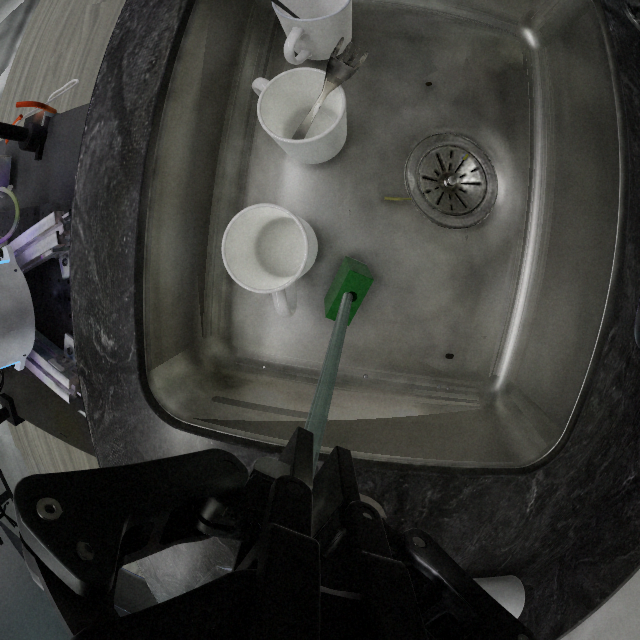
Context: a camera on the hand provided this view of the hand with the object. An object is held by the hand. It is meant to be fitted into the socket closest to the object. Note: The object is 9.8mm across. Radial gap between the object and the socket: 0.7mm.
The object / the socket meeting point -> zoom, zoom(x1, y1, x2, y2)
zoom(300, 250, 400, 350)
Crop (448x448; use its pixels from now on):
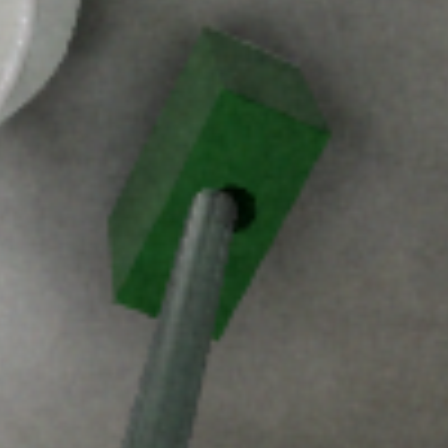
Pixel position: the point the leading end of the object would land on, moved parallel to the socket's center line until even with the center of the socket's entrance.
[210, 202]
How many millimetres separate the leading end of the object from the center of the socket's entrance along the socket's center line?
4.4 mm
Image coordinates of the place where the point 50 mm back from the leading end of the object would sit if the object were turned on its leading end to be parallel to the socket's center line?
[240, 327]
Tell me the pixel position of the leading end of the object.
[213, 210]
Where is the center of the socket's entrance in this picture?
[230, 209]
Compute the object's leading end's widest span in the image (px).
47 px
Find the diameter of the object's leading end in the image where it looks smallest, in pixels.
43 px
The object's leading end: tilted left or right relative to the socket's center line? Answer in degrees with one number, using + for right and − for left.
+10
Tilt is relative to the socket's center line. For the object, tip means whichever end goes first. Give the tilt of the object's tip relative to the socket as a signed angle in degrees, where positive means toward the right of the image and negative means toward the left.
+10°
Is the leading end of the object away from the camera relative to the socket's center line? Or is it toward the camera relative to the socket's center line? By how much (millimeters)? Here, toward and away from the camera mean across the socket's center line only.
Toward, 2.8 mm
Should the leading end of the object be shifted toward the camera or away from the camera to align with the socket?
Away
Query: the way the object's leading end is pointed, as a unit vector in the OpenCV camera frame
[0.17, -0.44, 0.88]
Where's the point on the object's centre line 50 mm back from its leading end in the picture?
[187, 315]
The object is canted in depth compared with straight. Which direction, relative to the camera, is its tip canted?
Away from the camera
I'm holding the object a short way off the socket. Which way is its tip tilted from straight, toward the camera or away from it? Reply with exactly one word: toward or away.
away
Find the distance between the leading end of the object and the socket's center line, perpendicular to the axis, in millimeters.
4.7 mm
